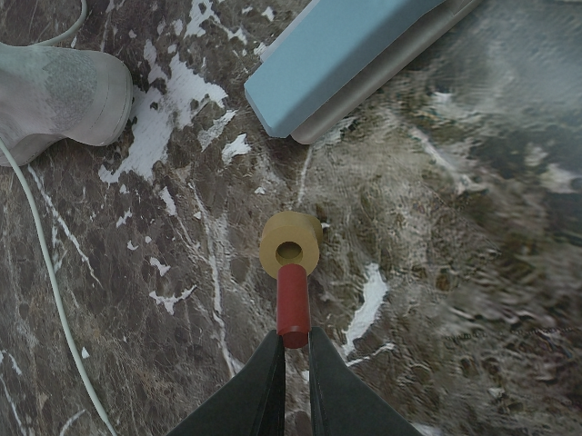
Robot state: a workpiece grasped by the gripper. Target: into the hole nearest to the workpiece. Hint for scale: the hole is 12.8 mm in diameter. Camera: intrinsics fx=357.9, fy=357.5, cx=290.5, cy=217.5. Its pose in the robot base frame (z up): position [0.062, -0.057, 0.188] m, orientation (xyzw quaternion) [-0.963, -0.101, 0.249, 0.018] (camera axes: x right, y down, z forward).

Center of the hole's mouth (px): (289, 254)
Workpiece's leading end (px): (291, 272)
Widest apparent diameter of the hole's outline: 28 px
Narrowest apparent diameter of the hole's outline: 26 px
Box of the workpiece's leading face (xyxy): [277, 261, 306, 282]
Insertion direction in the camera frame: [-0.02, -0.25, 0.97]
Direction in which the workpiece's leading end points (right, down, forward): [-0.02, -0.58, 0.81]
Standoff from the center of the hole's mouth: 22 mm
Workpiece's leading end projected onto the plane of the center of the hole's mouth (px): (290, 253)
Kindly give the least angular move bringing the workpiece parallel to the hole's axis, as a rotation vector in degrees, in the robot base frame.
[-18, -5, 10]
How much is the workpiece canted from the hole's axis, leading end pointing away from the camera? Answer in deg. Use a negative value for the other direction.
-21
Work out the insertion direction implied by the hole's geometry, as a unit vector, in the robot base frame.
[-0.53, 0.23, -0.82]
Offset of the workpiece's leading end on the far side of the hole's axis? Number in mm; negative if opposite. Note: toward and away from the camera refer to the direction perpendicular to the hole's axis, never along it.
0
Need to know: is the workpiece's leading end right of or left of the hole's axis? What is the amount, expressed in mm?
1 mm right
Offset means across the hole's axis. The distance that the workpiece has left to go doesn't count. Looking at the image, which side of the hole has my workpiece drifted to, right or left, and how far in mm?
Right, 1 mm
